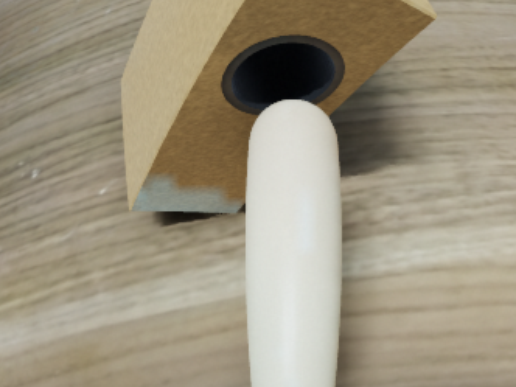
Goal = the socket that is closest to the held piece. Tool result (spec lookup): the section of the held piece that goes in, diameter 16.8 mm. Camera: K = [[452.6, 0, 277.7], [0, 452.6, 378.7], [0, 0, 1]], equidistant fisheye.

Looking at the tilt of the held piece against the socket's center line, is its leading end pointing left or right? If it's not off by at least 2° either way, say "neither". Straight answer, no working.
right
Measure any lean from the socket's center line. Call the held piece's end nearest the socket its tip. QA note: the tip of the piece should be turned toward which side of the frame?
Left
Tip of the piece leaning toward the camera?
Yes
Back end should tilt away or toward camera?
toward
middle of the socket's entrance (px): (283, 79)
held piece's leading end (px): (293, 106)
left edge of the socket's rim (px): (233, 93)
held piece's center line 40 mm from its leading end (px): (293, 308)
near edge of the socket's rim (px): (273, 45)
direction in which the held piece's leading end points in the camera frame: [0.01, -1.00, -0.01]
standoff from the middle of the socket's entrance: 7.6 mm
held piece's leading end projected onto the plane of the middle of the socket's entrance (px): (285, 79)
